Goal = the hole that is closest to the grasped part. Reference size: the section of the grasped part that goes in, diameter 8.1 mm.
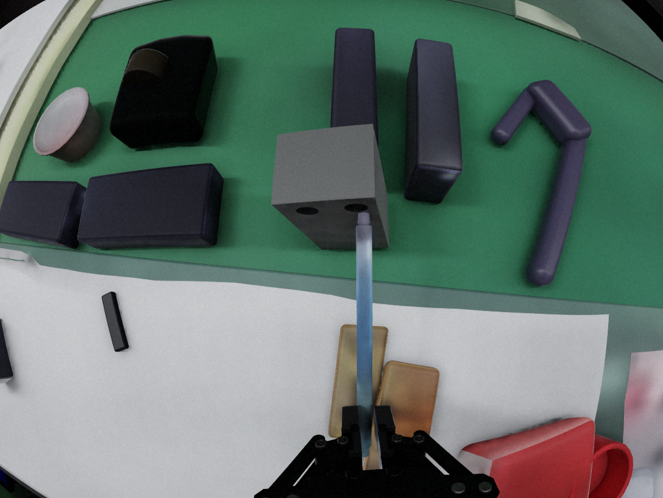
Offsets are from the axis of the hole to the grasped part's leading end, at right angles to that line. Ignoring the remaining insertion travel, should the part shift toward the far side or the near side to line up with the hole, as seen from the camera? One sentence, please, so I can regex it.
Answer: It should shift toward the far side.
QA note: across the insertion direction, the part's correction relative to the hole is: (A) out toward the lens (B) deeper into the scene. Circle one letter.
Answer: B
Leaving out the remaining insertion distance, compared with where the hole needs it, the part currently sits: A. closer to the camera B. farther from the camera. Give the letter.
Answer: A
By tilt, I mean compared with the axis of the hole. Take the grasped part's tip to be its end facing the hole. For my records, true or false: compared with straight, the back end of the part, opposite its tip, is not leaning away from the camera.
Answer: False
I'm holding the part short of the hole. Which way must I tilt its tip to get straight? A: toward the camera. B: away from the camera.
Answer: B
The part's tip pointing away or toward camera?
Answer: toward
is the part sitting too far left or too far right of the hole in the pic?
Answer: too far right
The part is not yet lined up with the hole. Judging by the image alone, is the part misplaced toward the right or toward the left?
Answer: Toward the right
